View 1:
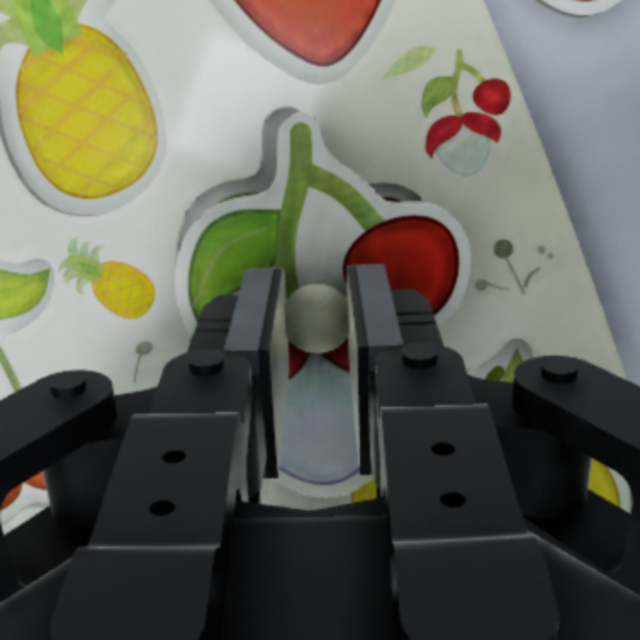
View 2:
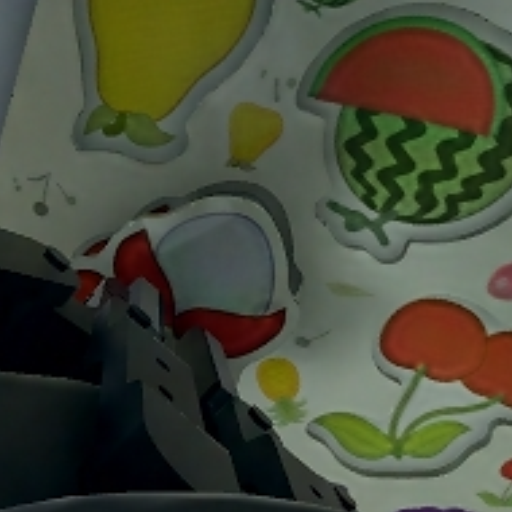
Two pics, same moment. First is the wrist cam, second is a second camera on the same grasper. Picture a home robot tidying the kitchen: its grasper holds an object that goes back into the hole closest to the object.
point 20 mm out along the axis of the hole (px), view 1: (291, 305)
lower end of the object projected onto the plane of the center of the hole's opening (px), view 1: (312, 292)
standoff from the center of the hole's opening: 26.3 mm
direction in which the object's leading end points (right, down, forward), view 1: [-0.02, -0.22, 0.98]
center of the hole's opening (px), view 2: (180, 293)
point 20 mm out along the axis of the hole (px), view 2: (174, 324)
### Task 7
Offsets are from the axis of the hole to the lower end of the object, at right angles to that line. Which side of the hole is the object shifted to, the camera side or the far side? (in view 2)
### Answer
The camera side, 2.7 mm.
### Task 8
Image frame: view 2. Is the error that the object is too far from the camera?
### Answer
No
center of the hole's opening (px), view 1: (295, 289)
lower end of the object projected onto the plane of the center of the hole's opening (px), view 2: (172, 282)
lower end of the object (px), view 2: (162, 323)
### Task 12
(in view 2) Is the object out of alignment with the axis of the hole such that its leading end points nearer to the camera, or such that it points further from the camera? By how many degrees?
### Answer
further, 6 degrees
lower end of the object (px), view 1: (310, 315)
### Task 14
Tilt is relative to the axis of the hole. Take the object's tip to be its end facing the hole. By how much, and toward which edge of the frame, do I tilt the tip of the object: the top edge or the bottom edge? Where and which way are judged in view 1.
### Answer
6° toward the bottom edge
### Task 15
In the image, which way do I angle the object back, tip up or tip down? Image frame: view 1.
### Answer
Tip down
